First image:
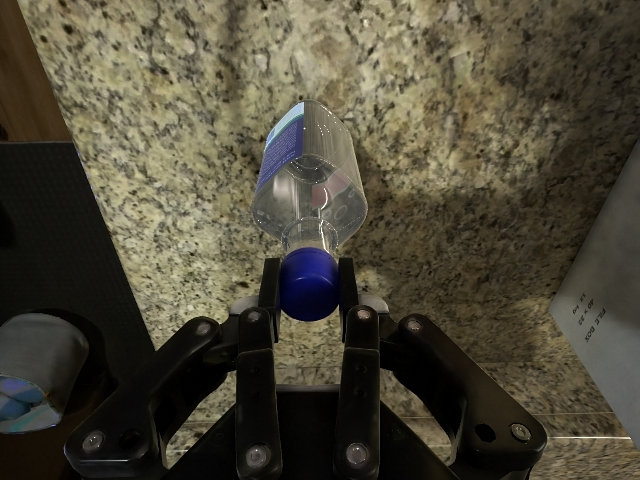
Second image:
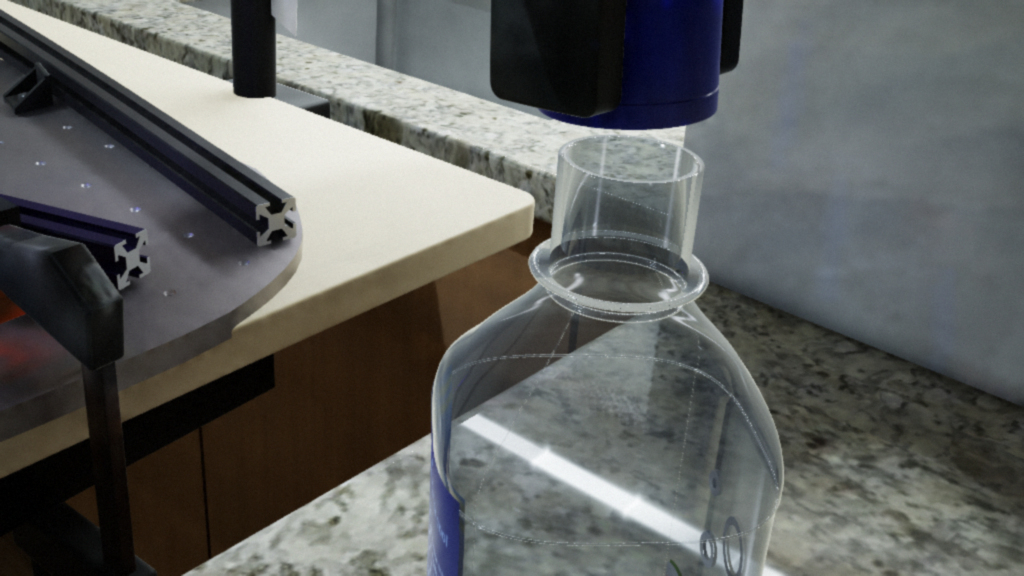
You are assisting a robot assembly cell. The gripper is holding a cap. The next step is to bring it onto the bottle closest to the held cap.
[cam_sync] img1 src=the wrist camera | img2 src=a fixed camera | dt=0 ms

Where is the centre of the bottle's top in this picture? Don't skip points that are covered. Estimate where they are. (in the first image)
(309, 264)
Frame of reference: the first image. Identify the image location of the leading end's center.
(308, 272)
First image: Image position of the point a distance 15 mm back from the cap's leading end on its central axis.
(308, 290)
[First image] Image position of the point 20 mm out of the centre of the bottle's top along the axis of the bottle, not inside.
(309, 290)
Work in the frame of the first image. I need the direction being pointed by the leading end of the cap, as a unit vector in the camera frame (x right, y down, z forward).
[-0.02, -0.52, 0.85]
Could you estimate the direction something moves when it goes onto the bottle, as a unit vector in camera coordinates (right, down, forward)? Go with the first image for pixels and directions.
[-0.02, -0.59, 0.81]
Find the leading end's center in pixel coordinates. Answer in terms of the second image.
(626, 106)
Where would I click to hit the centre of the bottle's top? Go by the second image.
(631, 158)
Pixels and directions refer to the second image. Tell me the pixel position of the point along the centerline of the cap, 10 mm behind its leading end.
(628, 47)
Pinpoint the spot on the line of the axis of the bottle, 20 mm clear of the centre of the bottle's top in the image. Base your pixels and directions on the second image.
(644, 43)
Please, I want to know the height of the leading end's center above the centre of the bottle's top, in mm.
8.9
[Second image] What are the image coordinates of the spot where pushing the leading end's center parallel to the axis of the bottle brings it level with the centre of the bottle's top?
(620, 156)
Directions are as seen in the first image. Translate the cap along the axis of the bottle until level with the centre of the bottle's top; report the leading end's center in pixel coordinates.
(308, 261)
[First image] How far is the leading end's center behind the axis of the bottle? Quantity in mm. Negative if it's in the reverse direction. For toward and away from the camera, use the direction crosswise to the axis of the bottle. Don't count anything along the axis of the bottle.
-1.9
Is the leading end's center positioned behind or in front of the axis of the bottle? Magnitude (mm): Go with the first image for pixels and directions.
1.9 mm in front
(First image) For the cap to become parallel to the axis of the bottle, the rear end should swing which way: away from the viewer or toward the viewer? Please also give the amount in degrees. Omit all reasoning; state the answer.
5 deg away
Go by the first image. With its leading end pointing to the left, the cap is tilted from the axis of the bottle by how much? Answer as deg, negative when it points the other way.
0
